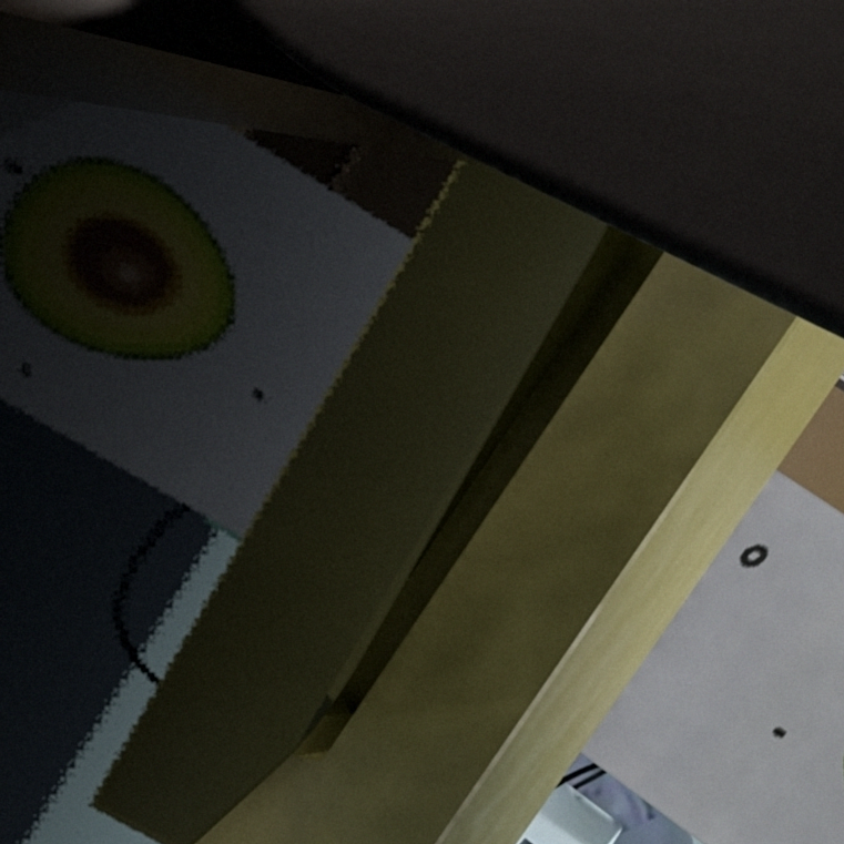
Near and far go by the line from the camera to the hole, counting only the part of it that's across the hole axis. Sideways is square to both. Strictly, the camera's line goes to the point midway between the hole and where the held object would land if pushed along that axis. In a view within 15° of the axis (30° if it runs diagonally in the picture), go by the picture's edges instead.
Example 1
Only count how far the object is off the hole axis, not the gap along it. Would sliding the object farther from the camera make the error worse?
No
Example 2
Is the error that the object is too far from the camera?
No
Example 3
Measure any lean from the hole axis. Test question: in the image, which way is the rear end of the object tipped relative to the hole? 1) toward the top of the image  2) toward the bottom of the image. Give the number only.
2
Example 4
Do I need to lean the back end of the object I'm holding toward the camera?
No.
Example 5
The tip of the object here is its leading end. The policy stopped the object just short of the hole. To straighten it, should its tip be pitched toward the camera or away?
Its tip should be pitched toward the camera.
